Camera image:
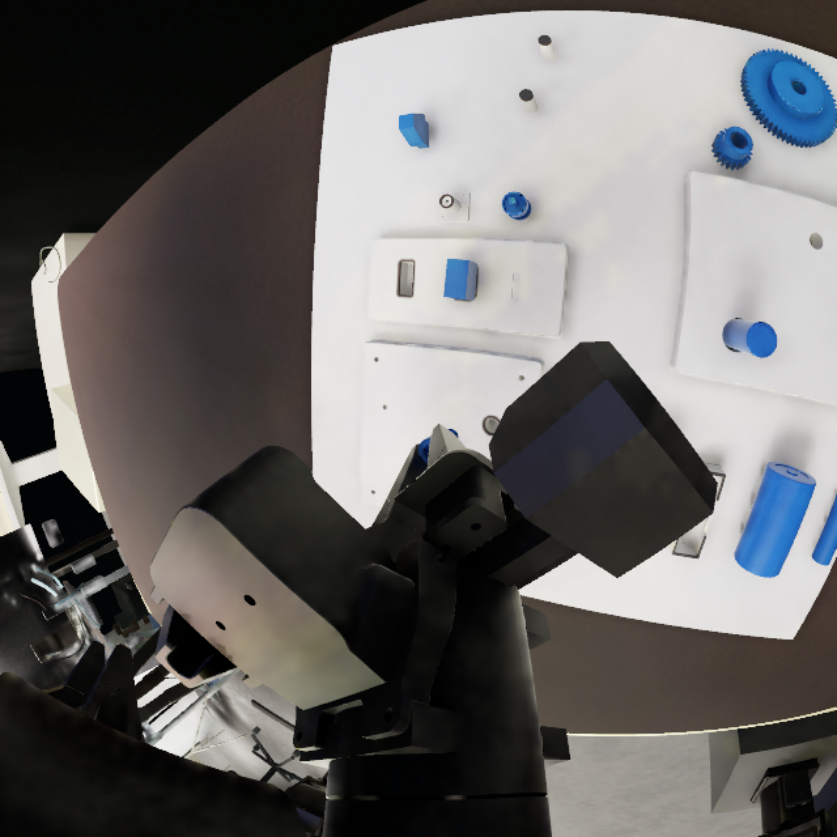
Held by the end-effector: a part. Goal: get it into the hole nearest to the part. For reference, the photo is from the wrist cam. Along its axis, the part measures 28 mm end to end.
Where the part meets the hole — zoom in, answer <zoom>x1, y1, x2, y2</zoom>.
<zoom>410, 370, 550, 510</zoom>
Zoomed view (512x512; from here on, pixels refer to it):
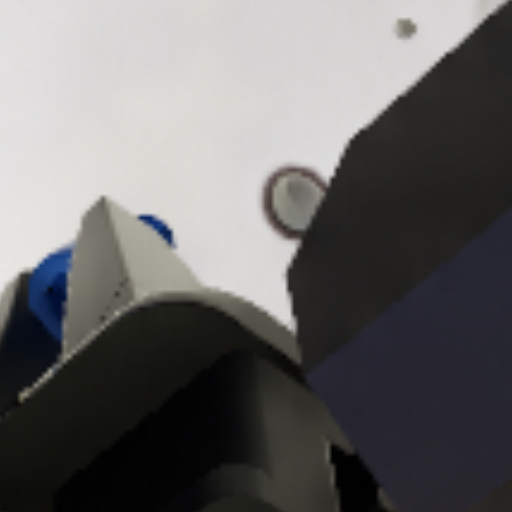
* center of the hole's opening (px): [297, 203]
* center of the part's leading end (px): [149, 240]
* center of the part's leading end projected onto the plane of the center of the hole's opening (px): [213, 187]
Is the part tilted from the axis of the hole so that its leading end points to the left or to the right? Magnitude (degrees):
Unclear from this view: probably between 43° left and 17° right. A closer look or another angle would help.
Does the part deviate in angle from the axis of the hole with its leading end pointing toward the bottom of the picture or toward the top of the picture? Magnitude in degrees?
Can't tell exactly from this view: probably between 12° up and 48° down. A closer look or another angle would help.
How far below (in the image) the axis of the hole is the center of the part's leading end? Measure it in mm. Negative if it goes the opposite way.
-1.0
